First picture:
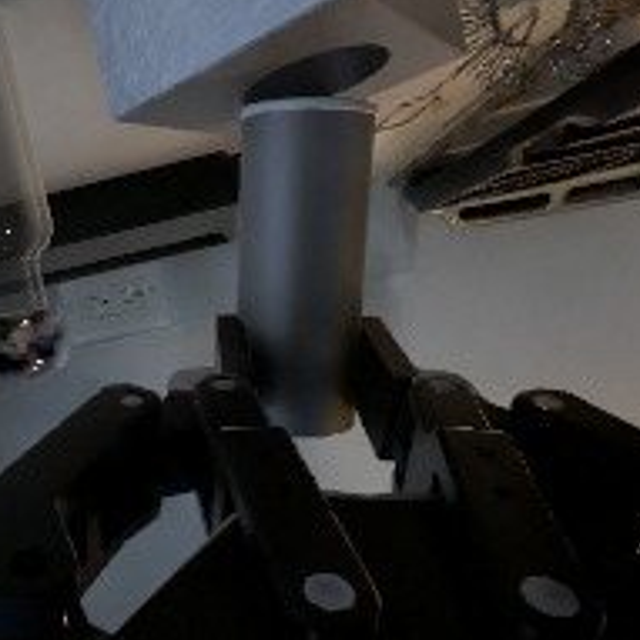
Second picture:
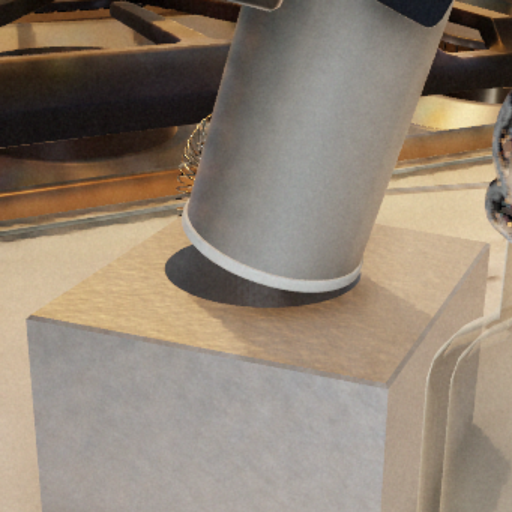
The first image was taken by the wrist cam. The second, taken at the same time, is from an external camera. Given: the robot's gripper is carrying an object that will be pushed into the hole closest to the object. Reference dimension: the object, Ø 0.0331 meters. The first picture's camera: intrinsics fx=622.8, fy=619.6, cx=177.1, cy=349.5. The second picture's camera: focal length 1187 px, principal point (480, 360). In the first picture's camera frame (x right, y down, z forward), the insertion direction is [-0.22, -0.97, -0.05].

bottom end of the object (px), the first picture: (307, 109)
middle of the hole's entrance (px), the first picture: (314, 80)
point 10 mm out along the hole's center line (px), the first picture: (323, 121)
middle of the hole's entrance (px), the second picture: (264, 268)
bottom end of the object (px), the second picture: (272, 242)
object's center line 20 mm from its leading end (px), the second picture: (303, 144)
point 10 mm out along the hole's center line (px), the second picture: (264, 217)
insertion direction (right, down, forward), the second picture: [-0.09, 0.90, 0.43]
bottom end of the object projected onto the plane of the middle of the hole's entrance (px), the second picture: (272, 274)
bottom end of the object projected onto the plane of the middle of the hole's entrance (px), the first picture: (302, 83)
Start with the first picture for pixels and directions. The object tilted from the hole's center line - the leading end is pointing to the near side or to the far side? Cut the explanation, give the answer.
near side
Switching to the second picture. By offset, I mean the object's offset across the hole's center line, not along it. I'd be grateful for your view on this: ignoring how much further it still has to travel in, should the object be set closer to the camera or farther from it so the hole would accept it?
farther
